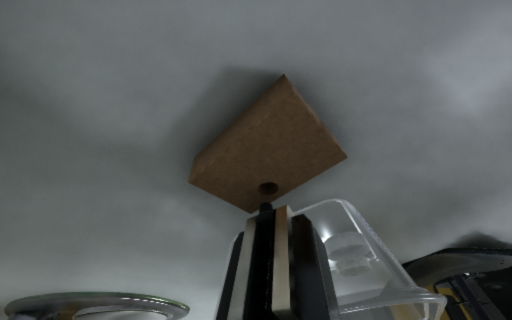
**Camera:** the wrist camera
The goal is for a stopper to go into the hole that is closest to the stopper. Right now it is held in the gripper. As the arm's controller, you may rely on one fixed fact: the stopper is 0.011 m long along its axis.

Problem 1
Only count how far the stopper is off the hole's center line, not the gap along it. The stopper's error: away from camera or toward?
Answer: Away from the camera.

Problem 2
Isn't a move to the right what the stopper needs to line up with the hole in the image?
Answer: Yes

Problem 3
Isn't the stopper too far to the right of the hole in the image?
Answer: No

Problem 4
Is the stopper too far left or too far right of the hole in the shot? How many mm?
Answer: Left, 2.1 mm

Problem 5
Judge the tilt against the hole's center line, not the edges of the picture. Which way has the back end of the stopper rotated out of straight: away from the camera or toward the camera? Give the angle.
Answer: Toward the camera, 11°

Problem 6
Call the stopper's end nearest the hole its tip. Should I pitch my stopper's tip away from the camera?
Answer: No.

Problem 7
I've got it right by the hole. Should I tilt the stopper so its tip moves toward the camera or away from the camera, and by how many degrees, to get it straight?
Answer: Tip toward the camera, 11°
